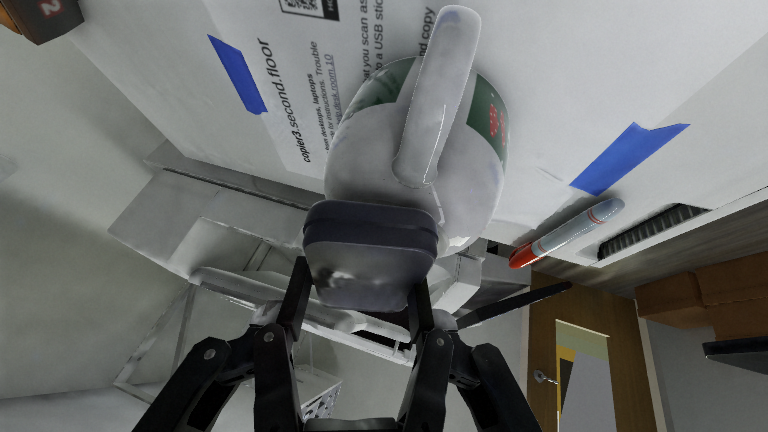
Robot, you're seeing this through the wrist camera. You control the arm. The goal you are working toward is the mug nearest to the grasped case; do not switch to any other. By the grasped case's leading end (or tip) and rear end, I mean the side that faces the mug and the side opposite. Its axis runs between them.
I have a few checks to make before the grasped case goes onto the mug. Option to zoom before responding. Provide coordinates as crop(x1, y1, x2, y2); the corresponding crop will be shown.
crop(260, 170, 490, 400)
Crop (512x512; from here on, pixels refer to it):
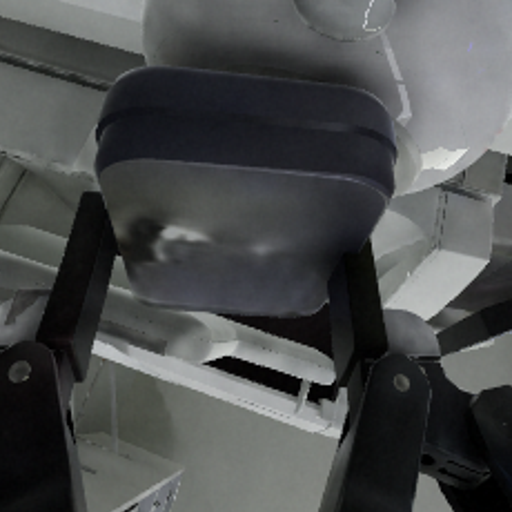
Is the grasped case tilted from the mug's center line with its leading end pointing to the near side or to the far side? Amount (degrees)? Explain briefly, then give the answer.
If it were straight, the grasped case would be seen about 71° from end-on
It's seen about 63° from end-on
Its rear end leans 71 - 63 = 8° to the near side, so its leading end points to the far side
Answer: 8° to the far side
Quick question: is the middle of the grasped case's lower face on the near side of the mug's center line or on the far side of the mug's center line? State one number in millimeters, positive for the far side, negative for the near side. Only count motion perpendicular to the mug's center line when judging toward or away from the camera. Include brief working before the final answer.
Leading end at (241, 185), mug at (292, 149)
Gap along the axis ≈ 13.1 mm
Pushed straight on, it lands at (257, 143)
Its miss has a component of 6.4 px to the far side
Scale that way ≈ 1.49 px/mm
Offset = 6.4 / 1.49 = 4.3 mm
Answer: +4.3
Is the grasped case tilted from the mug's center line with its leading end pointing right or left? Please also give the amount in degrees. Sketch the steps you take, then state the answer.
Leading end at (241, 185)
20 mm back along its center line: (237, 258)
If it were straight, that would be at (215, 257)
The difference has a component of 21.3 px right
At about 4.04 px/mm, that's 21.3 / 4.04 = 5.3 mm
Its rear end leans asin(5.3 / 20) = 15° that way, so its leading end points left
Answer: 15° left
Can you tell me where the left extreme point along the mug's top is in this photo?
(175, 107)
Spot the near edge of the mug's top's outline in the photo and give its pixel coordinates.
(317, 89)
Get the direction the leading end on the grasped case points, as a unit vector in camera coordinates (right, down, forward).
[0.02, -0.81, 0.59]
